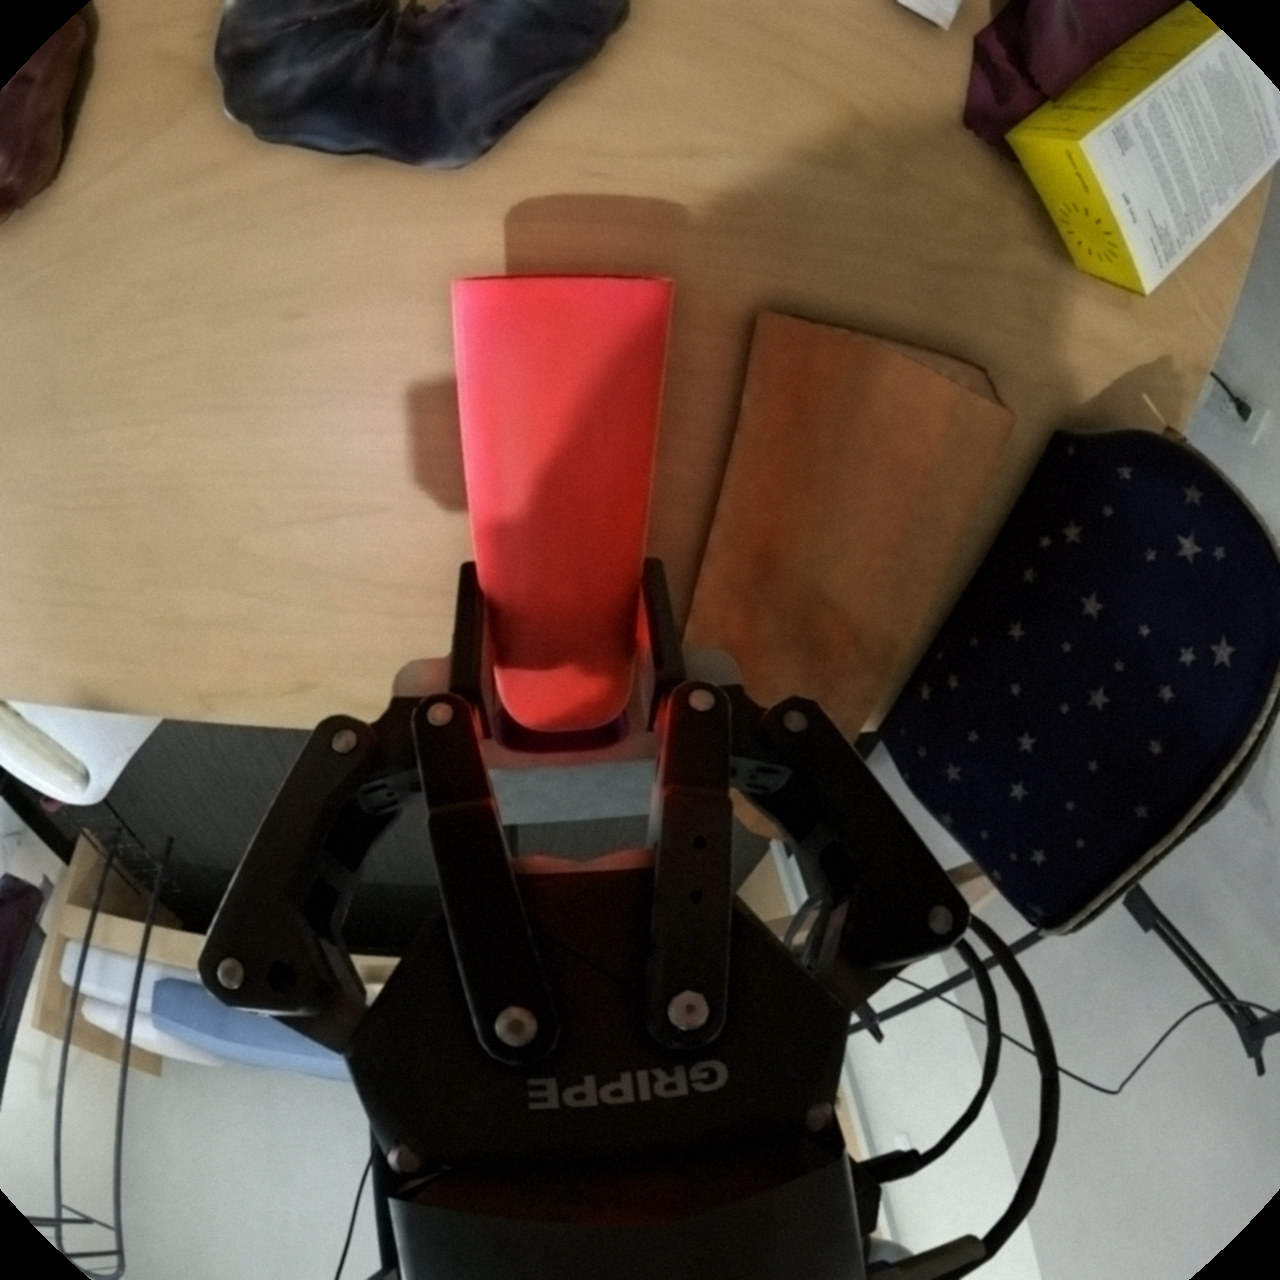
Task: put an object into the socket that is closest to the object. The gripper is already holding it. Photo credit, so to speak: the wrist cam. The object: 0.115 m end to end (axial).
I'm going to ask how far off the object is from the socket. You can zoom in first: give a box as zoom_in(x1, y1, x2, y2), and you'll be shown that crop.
zoom_in(200, 140, 890, 830)
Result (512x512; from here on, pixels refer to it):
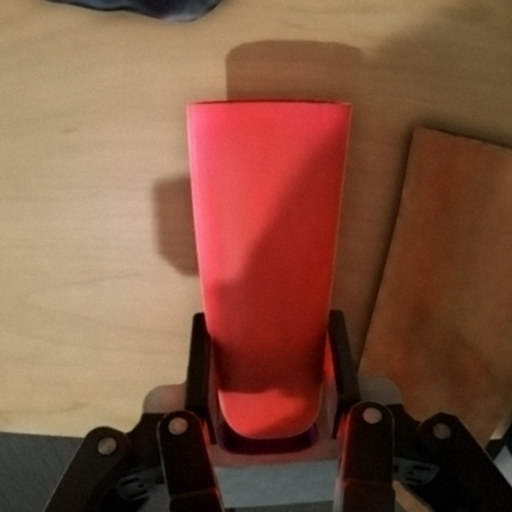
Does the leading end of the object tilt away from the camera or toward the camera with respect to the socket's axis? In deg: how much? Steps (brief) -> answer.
If it were straight, the object would be seen about 40° from end-on
It's seen about 44° from end-on
Its back end leans 44 - 40 = 4° away from the camera, so its leading end points toward the camera
Final answer: 4° toward
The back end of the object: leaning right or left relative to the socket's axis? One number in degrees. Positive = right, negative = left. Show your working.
Leading end at (273, 429)
50 mm back along its center line: (270, 316)
If it were straight, that would be at (275, 323)
The difference has a component of 5.4 px left
At about 3.22 px/mm, that's 5.4 / 3.22 = 1.7 mm
Its back end leans asin(1.7 / 50) = 2° that way, so its leading end points right
Final answer: -2
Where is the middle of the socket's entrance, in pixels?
(268, 433)
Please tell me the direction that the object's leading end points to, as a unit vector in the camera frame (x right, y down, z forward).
[-0.06, 0.79, 0.61]
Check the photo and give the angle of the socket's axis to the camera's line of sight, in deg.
39
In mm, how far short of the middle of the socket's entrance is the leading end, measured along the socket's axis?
2.4 mm
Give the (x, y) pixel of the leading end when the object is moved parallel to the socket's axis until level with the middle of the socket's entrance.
(273, 433)
